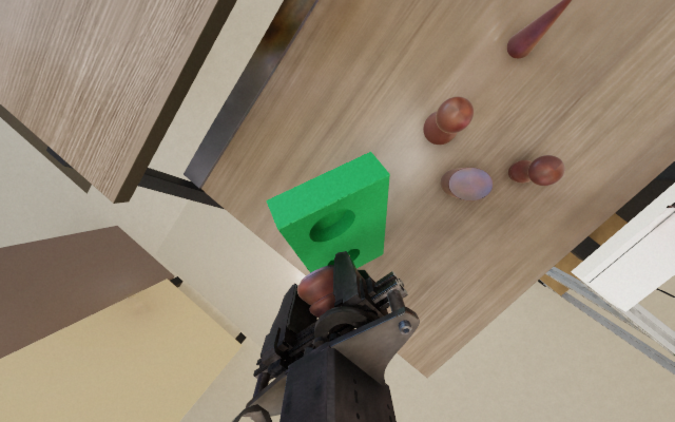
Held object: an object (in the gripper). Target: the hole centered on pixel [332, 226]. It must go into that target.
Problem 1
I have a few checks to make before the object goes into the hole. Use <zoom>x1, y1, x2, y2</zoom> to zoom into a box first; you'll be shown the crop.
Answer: <zoom>220, 200, 380, 360</zoom>
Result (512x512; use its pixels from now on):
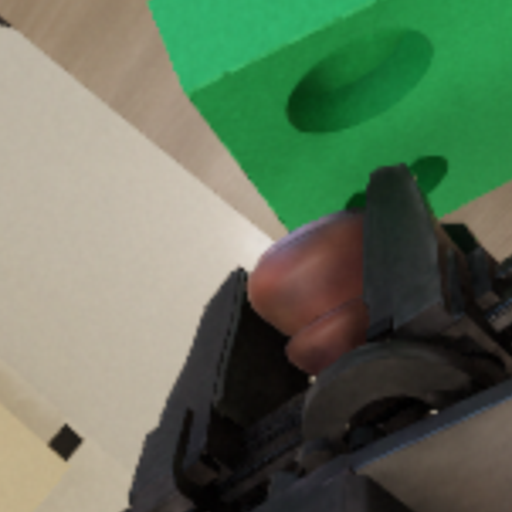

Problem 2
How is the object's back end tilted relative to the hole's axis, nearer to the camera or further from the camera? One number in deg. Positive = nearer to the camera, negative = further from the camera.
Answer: -4

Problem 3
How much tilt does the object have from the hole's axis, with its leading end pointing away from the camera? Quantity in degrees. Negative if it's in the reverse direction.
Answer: -4

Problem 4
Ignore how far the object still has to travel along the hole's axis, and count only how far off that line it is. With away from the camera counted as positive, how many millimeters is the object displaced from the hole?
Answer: 8.6 mm

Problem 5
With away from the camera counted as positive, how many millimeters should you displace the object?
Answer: -8.6 mm

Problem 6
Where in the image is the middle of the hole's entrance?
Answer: (361, 84)

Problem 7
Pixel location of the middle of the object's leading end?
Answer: (314, 239)

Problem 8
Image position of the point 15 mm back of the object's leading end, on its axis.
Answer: (344, 305)

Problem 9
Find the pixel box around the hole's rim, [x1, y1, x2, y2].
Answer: [286, 29, 433, 133]

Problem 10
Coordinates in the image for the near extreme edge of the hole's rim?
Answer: (347, 43)

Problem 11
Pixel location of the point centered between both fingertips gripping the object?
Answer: (336, 250)

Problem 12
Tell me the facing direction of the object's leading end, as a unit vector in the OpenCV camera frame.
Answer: [-0.43, -0.78, 0.45]

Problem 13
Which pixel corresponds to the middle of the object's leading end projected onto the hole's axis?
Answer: (410, 171)

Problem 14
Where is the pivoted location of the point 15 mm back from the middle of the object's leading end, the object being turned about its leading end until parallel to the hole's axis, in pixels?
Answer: (344, 303)

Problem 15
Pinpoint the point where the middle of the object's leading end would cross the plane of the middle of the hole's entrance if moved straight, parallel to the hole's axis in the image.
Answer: (273, 149)
